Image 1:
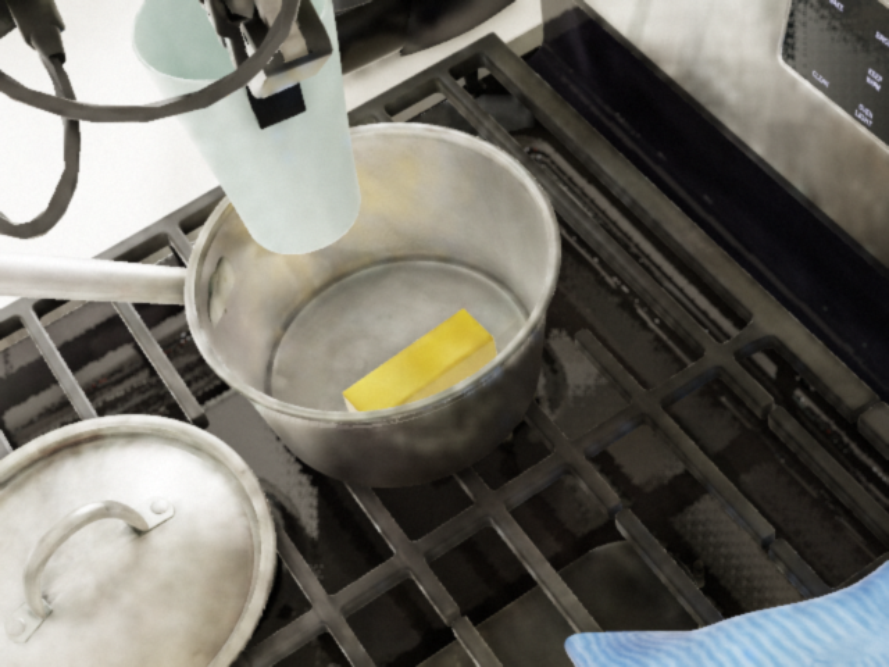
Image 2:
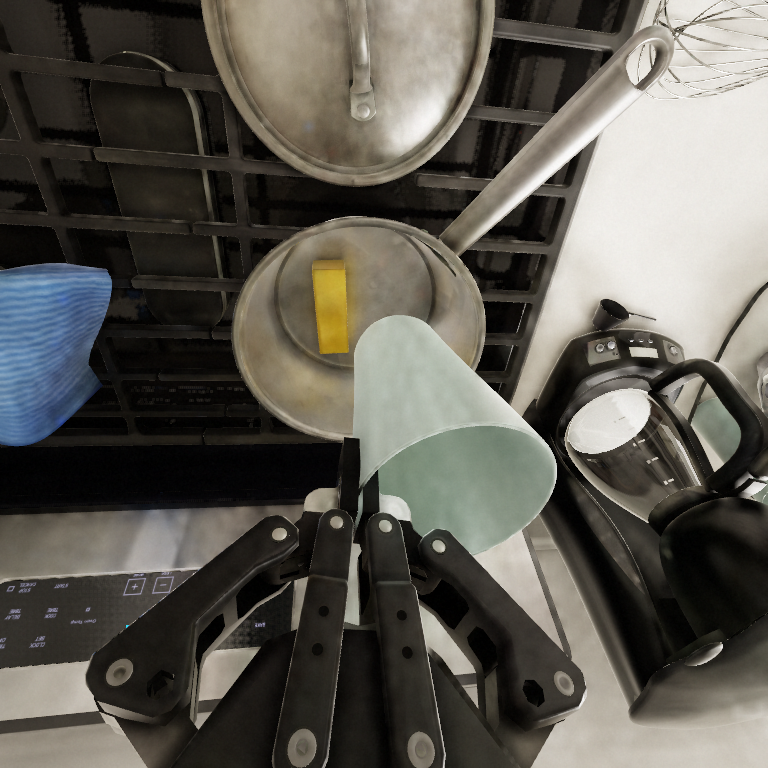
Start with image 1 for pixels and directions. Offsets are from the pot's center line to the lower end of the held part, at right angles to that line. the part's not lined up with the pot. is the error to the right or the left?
to the left
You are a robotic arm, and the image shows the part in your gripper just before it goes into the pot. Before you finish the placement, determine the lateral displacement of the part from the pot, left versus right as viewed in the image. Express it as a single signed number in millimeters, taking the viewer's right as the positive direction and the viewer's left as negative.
-23.6 mm
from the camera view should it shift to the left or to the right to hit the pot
to the right
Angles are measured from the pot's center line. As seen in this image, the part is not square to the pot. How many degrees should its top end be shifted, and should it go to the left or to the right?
1.6 degrees, to the right
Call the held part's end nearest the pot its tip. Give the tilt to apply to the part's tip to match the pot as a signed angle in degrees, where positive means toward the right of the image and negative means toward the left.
-1.6°
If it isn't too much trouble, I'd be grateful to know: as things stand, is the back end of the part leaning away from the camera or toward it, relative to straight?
Away
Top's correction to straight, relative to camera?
3.5° toward the camera.
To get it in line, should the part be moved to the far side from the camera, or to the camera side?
To the camera side, 12.8 mm.
